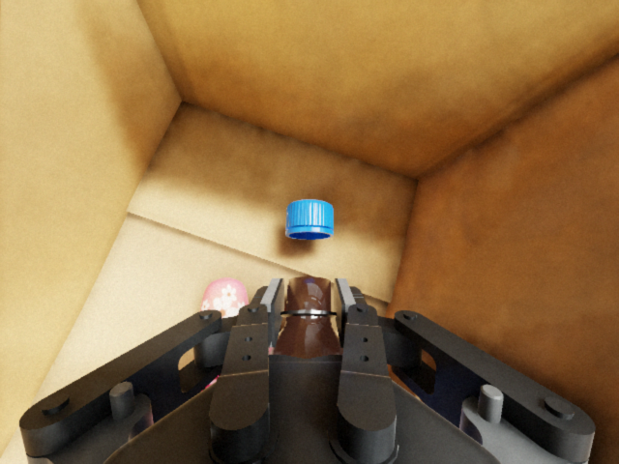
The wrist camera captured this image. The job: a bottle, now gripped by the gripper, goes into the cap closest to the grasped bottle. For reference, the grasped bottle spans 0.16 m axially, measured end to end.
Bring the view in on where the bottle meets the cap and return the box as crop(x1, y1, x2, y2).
crop(170, 210, 400, 440)
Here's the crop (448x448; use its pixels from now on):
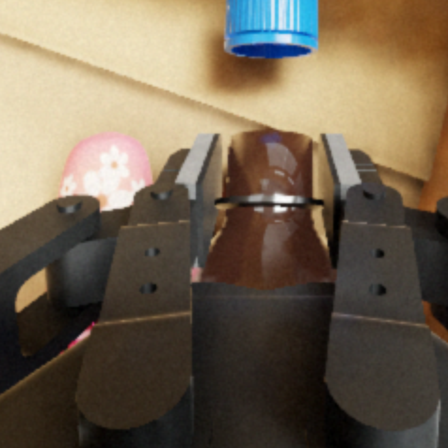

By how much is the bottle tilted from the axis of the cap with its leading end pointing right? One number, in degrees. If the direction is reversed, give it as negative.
0

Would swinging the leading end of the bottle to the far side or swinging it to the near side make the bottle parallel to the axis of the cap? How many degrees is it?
12° to the near side

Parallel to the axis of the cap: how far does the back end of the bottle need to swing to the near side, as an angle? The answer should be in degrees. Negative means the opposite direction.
-12

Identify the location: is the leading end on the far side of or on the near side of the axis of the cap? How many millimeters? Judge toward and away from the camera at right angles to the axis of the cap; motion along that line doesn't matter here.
Can't tell exactly from this view: somewhere between 14.0 mm to the near side and 1.0 mm to the far side. I'd look again from closer, or from another side.
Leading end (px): (270, 139)
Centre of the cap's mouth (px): (271, 50)
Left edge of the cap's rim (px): (230, 50)
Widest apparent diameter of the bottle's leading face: 83 px
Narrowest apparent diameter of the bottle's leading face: 18 px
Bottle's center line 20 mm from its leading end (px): (269, 209)
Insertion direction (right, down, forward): [0.01, -0.98, 0.19]
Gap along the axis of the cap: 27.8 mm
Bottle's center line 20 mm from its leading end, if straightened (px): (269, 208)
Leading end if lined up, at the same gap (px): (270, 139)
